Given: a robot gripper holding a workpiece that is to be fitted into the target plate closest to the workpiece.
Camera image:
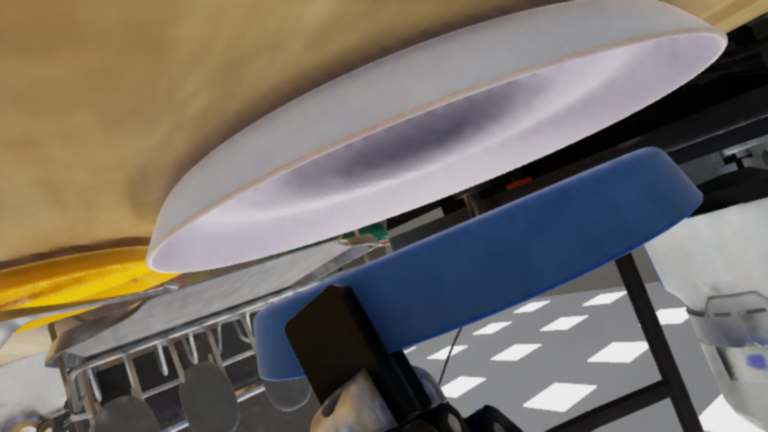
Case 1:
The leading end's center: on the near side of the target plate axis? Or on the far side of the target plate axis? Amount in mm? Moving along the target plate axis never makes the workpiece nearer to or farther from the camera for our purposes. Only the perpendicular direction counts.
Hard to tell from this view: somewhere between 23 mm to the near side and 6 mm to the near side. A closer look or another angle would help.
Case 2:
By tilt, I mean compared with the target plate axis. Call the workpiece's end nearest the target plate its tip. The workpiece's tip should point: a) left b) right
b
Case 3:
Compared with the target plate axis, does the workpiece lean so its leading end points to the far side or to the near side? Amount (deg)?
near side, 1 degree
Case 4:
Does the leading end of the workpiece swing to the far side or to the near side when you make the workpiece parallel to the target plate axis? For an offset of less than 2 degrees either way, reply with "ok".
ok
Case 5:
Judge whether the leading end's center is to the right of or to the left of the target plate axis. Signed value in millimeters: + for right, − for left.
0
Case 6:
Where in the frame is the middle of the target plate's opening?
(425, 180)
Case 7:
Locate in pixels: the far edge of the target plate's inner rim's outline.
(432, 199)
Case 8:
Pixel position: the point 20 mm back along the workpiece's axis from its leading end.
(462, 273)
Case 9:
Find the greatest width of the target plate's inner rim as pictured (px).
606 px
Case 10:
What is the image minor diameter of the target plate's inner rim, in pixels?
85 px
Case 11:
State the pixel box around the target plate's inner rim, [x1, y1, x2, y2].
[152, 37, 719, 268]
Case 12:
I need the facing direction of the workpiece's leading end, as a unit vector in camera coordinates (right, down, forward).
[-0.39, -0.92, 0.07]
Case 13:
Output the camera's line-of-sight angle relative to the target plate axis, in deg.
83 degrees
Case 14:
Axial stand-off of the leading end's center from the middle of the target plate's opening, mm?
25 mm
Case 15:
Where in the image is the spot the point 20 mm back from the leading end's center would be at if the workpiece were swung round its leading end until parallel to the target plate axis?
(460, 274)
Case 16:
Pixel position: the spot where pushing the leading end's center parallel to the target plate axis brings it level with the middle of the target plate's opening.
(424, 177)
